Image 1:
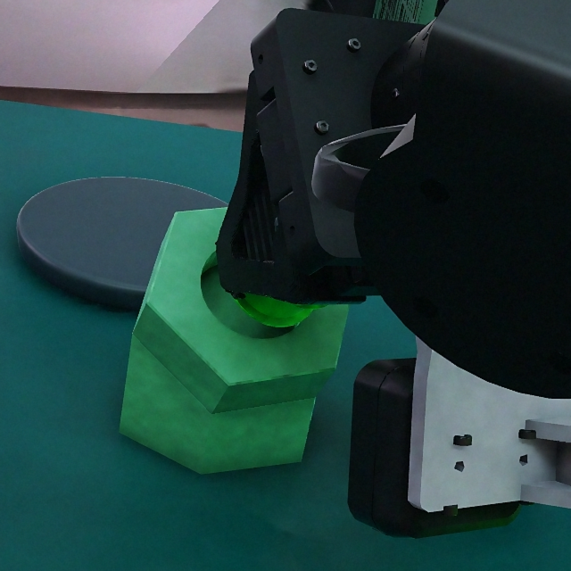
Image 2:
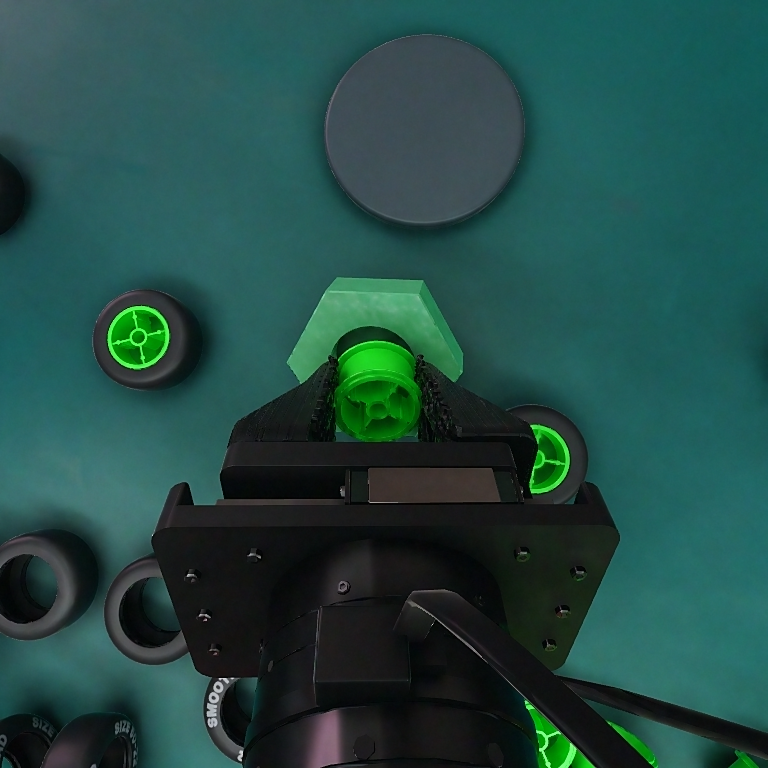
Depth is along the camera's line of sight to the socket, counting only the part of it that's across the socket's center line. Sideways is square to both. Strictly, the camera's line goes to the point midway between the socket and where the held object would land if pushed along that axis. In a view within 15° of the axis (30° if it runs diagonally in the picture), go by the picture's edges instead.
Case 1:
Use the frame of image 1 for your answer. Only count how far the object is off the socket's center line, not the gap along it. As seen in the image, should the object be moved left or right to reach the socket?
Left
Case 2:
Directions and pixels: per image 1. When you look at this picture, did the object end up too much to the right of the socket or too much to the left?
right
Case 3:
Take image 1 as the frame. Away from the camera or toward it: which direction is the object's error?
Away from the camera.
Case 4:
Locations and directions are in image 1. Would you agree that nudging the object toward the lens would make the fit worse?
No
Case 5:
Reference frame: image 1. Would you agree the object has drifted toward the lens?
No
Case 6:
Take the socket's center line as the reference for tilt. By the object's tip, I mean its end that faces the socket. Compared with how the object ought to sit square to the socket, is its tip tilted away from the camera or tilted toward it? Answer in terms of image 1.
Away from the camera
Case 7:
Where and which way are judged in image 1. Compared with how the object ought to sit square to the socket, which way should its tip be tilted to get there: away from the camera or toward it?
Toward it
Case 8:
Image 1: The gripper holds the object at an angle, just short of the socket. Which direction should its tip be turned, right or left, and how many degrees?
Right, 15 degrees
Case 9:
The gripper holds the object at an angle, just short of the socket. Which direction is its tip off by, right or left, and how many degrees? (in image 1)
Left, 15 degrees
